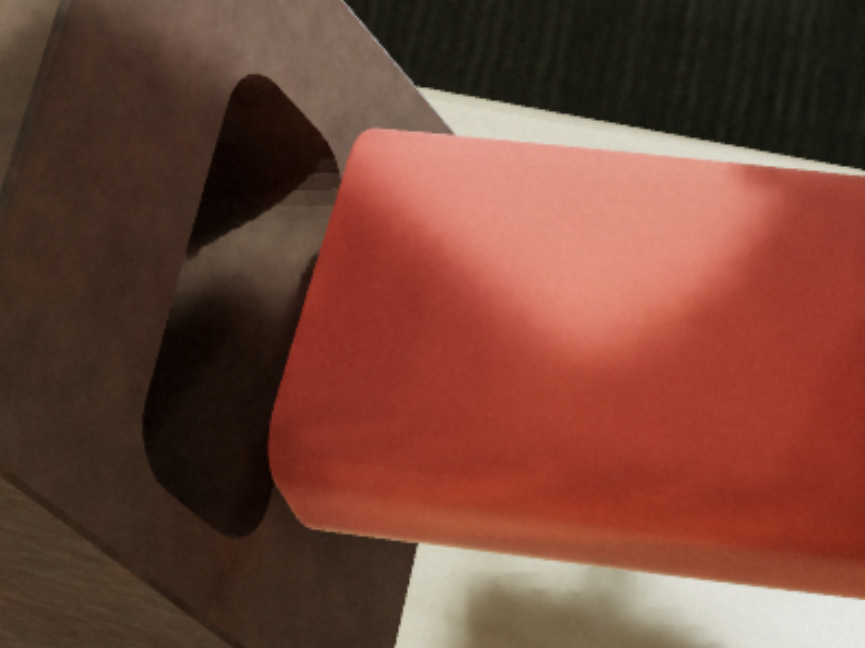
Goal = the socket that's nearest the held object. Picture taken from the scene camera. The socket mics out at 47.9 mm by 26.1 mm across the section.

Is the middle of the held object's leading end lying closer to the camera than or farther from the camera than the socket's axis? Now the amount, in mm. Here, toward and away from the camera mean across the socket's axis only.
4.4 mm farther

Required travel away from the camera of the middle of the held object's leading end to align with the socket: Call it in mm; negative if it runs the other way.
-4.4

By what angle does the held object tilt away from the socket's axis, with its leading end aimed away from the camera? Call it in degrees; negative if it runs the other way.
-10

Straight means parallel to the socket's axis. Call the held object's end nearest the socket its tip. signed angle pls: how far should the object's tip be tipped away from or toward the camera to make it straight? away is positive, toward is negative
+10°

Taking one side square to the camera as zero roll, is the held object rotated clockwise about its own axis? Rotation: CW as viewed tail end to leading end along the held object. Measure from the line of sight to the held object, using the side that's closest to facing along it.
yes

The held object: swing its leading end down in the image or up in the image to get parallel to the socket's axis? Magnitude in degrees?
6 degrees down

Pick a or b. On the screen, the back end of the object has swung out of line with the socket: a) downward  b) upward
a

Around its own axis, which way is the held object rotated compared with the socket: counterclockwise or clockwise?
clockwise
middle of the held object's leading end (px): (336, 325)
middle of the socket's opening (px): (248, 303)
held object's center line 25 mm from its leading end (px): (569, 351)
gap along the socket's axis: 8.1 mm
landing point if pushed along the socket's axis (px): (270, 325)
